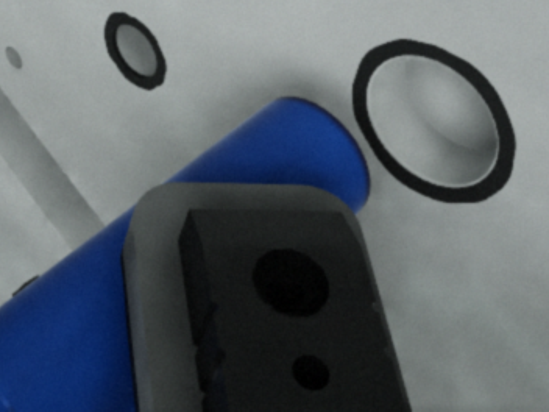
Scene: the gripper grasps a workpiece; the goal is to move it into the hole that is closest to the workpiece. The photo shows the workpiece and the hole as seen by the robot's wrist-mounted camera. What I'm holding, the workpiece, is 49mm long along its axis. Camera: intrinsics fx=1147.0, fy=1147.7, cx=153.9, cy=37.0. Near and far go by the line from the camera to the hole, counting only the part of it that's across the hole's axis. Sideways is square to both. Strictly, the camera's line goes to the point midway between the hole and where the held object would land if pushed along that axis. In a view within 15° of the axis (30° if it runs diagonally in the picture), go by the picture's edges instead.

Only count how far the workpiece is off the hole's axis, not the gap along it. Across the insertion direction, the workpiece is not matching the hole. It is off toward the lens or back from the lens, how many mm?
Back from the lens, 5 mm.

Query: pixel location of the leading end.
(314, 155)

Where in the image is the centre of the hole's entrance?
(429, 122)

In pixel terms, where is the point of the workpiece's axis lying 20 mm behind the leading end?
(199, 251)

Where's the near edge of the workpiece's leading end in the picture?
(348, 124)

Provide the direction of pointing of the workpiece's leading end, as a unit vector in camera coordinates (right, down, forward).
[0.68, -0.44, 0.59]

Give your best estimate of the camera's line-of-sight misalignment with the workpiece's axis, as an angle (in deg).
51

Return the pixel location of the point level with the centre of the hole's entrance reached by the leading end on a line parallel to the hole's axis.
(372, 106)
